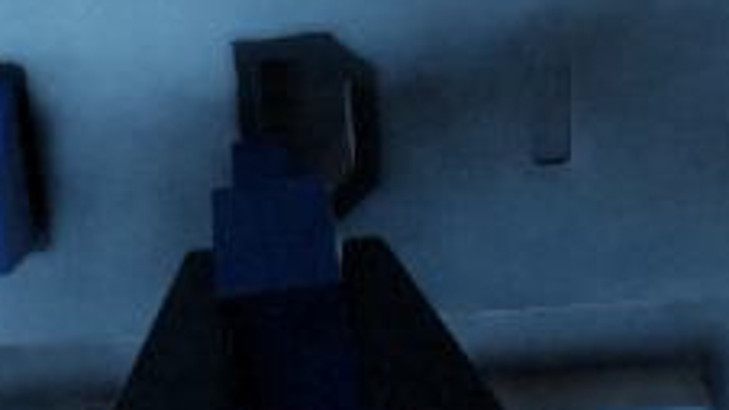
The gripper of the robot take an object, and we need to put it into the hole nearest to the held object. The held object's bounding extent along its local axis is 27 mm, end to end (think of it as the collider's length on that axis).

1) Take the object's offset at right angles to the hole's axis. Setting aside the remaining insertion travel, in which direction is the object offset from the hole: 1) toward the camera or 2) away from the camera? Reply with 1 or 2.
2

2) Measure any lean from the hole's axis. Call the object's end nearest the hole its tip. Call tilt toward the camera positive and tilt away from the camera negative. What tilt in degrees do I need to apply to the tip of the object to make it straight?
-9.8°

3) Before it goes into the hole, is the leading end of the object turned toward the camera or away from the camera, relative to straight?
toward

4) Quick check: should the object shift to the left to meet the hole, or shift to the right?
It should shift to the right.

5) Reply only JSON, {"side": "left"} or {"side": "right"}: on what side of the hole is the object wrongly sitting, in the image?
{"side": "left"}

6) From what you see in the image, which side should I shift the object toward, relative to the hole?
The right
